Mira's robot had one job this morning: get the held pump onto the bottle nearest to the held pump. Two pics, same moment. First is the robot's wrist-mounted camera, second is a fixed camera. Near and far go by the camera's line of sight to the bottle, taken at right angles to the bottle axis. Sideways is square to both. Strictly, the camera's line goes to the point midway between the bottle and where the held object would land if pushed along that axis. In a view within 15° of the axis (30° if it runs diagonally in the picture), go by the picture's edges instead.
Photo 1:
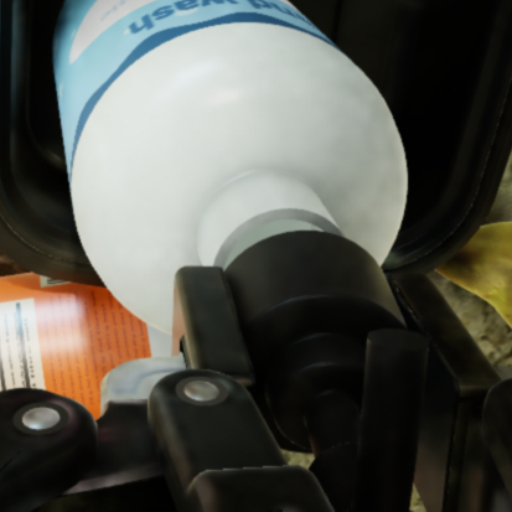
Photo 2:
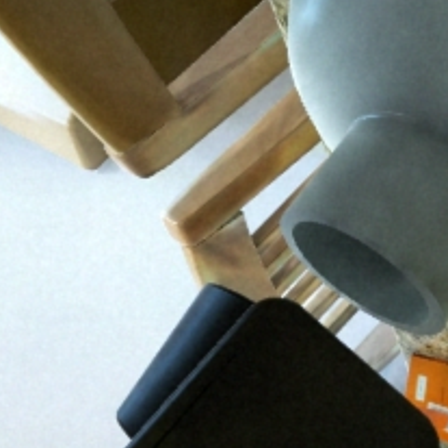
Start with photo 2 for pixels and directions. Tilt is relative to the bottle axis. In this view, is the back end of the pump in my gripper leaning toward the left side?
No
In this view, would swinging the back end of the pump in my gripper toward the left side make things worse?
No
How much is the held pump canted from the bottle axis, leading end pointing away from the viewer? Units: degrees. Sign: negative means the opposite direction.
-5
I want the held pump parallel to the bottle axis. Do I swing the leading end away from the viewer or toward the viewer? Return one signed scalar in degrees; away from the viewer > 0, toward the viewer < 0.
+5
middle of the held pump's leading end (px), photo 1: x=299, y=305
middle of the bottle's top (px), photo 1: x=282, y=274
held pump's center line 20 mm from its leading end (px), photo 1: x=322, y=384
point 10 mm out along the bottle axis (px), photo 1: x=297, y=303
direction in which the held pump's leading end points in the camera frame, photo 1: [0.00, -0.42, 0.91]
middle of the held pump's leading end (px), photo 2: x=300, y=345
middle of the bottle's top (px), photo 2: x=356, y=275
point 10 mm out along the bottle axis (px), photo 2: x=310, y=338
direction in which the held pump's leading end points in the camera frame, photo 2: [0.56, -0.81, 0.19]
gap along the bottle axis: 11.4 mm
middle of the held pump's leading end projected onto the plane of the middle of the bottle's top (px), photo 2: x=354, y=273
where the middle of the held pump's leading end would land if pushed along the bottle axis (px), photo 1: x=282, y=272
